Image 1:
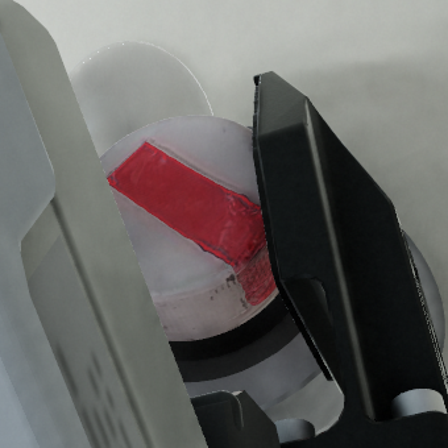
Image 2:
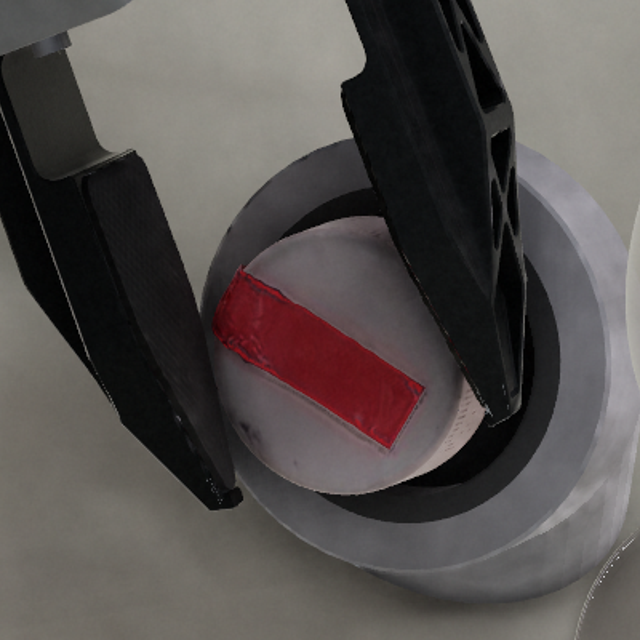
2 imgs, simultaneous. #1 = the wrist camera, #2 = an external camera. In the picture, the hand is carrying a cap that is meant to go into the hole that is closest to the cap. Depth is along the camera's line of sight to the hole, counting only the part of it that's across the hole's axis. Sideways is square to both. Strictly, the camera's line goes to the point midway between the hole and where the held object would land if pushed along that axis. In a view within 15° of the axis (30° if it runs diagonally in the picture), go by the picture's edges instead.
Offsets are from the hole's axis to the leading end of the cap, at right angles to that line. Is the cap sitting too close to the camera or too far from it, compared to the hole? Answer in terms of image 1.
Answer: Too close

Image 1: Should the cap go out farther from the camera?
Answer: Yes

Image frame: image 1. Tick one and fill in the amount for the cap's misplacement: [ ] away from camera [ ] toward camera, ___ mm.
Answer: Toward camera, 2.0 mm
